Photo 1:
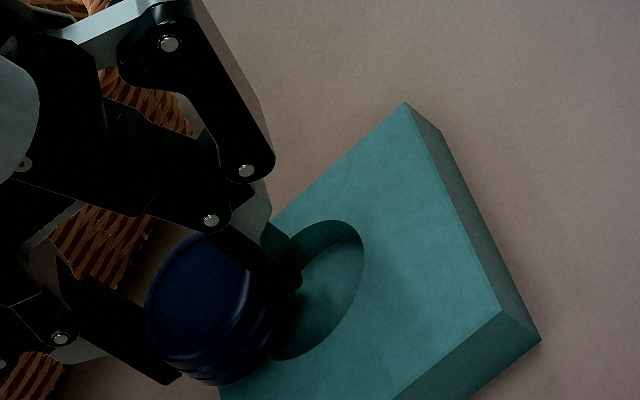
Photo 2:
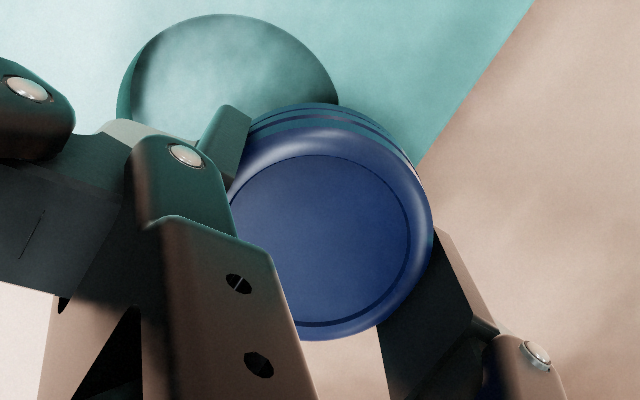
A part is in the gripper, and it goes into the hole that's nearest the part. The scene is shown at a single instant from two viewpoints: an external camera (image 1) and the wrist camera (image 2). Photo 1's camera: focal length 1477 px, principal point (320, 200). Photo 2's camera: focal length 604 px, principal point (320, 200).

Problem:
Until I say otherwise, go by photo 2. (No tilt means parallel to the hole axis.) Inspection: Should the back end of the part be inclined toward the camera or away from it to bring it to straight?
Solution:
The back end should be inclined 5.5° away from the camera.

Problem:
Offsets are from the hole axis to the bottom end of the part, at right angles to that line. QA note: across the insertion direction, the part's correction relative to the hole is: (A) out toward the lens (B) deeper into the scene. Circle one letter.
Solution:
A

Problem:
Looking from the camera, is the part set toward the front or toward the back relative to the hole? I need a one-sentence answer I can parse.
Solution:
It is set toward the back.

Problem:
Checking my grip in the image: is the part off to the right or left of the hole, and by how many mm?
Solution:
Right, 18.7 mm

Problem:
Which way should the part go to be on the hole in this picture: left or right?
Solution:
left

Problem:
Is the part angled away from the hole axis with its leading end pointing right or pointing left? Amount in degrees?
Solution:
0.8 degrees right
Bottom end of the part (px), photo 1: (238, 317)
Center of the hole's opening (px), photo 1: (304, 288)
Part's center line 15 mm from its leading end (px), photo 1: (205, 296)
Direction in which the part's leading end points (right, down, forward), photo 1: [0.61, 0.47, 0.64]
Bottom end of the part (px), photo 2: (312, 204)
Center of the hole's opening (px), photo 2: (230, 128)
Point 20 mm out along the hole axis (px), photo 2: (220, 169)
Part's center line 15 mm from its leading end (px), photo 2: (314, 234)
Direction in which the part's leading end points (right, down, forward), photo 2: [-0.03, -0.38, 0.93]
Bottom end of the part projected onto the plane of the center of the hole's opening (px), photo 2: (312, 196)
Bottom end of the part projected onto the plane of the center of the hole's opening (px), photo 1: (247, 323)

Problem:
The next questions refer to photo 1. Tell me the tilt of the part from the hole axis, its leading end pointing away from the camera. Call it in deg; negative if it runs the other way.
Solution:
5.6

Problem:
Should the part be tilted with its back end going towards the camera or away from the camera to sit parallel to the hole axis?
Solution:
Away
